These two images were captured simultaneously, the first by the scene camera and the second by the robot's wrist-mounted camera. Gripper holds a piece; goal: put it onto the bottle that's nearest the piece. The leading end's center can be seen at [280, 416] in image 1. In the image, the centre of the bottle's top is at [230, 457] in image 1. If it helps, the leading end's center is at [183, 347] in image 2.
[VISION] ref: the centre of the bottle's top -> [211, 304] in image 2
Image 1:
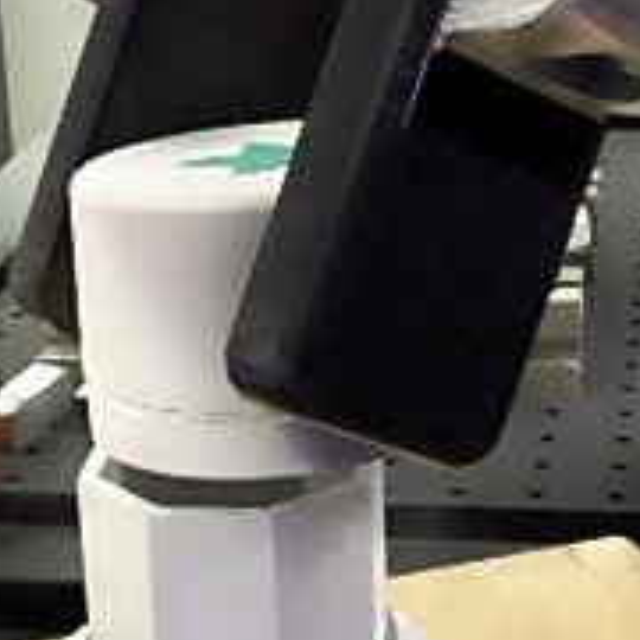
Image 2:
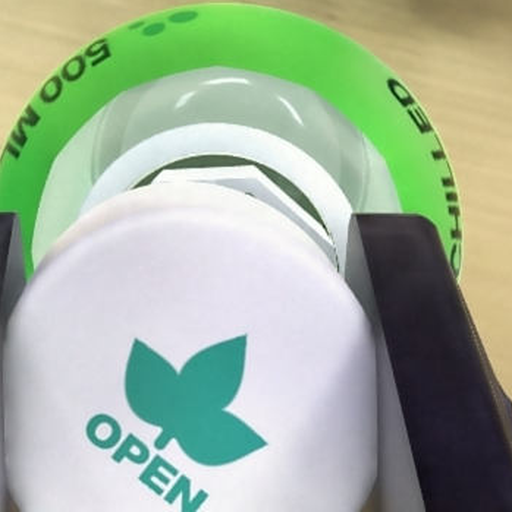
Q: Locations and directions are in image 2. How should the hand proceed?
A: Tilt the piece's rear end 3° left, pivoting on its leading end. Shift the piece 2 mm right and 3 mm up in the image. Then push it straight on.
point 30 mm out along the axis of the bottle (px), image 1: [211, 84]
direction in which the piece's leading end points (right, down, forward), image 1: [0.10, 0.94, 0.34]
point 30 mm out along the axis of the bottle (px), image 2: [200, 382]
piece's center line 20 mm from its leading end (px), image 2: [186, 403]
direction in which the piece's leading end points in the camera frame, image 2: [0.05, 0.00, 1.00]
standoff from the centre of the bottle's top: 3 mm
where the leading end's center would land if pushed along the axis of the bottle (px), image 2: [185, 339]
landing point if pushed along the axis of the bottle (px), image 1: [282, 456]

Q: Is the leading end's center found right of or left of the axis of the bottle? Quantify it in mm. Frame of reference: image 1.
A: right, 4 mm

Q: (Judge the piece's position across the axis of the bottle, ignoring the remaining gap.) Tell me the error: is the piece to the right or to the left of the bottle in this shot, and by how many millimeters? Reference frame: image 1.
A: To the right, 4 millimeters

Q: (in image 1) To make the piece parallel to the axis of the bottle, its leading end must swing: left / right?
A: left
